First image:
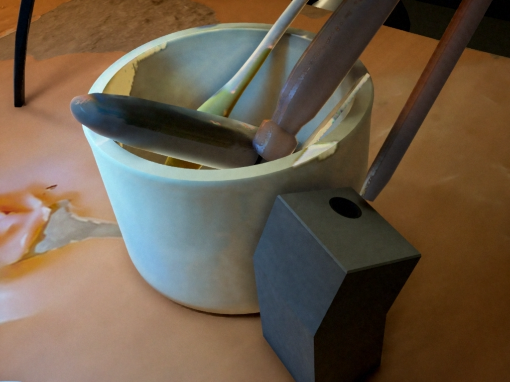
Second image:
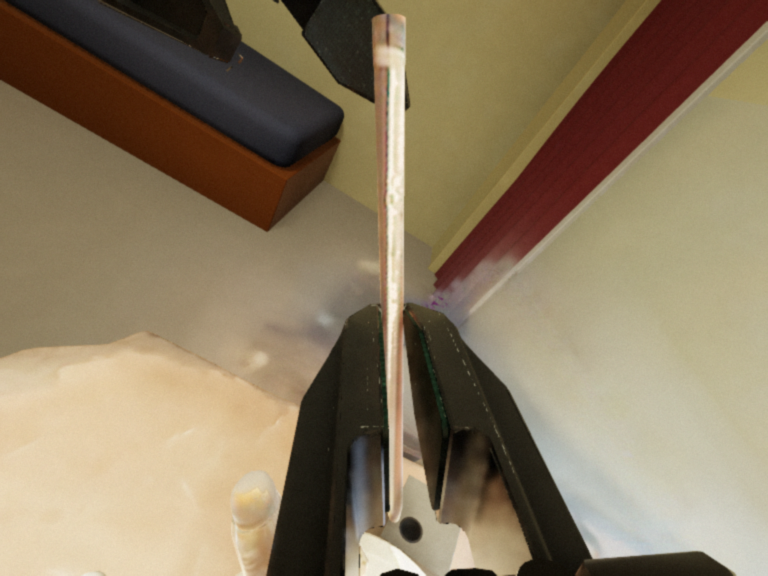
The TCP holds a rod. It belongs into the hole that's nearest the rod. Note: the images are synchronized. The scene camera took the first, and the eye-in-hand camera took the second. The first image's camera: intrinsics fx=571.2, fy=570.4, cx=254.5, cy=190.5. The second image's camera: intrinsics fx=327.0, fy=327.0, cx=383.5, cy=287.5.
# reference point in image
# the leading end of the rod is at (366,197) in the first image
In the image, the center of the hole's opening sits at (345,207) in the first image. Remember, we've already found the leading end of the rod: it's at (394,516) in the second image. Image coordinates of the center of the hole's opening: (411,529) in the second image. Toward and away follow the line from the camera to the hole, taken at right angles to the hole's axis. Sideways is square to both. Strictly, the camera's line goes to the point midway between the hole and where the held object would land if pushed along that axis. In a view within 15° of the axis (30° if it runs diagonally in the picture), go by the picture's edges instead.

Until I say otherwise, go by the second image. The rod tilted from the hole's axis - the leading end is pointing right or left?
right
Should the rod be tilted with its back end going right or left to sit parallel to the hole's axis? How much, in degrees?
right, 11 deg
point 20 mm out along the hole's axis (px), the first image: (372,150)
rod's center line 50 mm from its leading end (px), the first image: (453,42)
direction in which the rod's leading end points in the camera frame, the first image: [-0.40, 0.84, 0.36]
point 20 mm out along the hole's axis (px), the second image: (421,501)
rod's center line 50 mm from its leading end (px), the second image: (393,433)
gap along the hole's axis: 0.0024 m
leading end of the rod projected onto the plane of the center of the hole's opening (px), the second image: (393,519)
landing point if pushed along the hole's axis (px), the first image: (363,203)
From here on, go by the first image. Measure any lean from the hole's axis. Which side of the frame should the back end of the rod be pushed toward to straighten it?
Left
